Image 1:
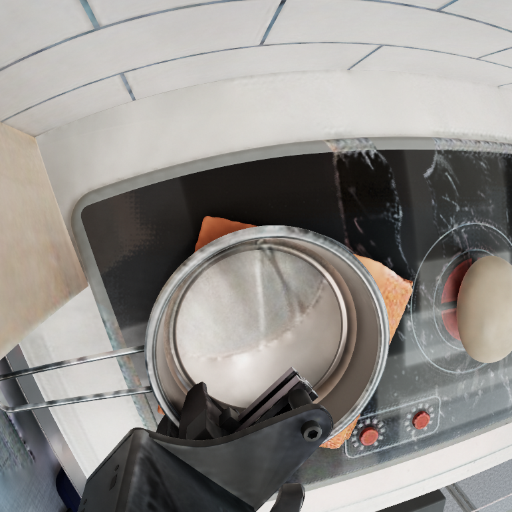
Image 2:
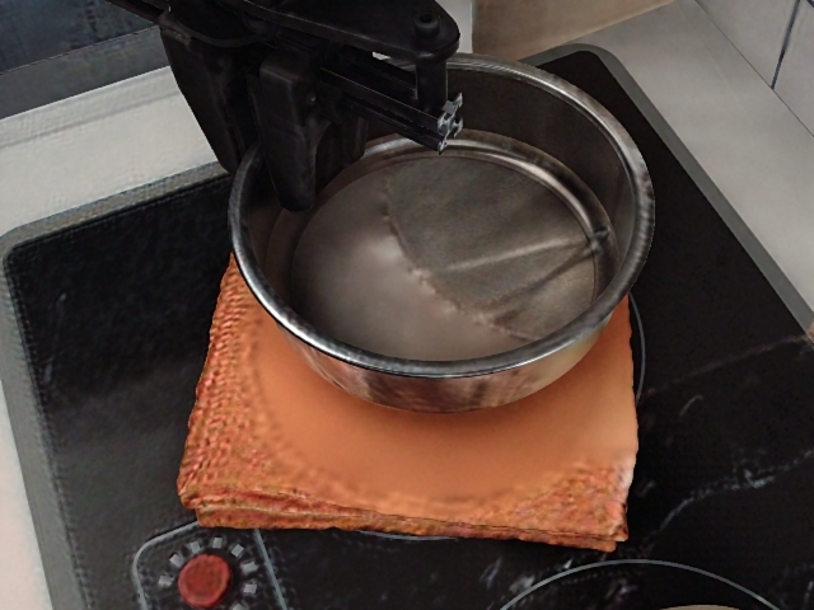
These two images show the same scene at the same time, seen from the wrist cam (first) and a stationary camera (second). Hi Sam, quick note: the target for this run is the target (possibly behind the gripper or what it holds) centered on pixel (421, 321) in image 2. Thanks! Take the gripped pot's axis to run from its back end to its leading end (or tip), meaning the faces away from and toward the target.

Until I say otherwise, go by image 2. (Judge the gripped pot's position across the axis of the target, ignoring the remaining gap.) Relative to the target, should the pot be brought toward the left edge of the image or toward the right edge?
It should be brought toward the left edge.

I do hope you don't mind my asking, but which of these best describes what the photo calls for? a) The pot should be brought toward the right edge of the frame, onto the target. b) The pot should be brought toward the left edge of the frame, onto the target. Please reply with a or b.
b

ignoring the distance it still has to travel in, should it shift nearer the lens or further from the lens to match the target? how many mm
nearer the lens, 13.6 mm

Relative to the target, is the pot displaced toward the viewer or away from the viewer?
Away from the viewer

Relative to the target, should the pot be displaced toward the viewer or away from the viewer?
Toward the viewer
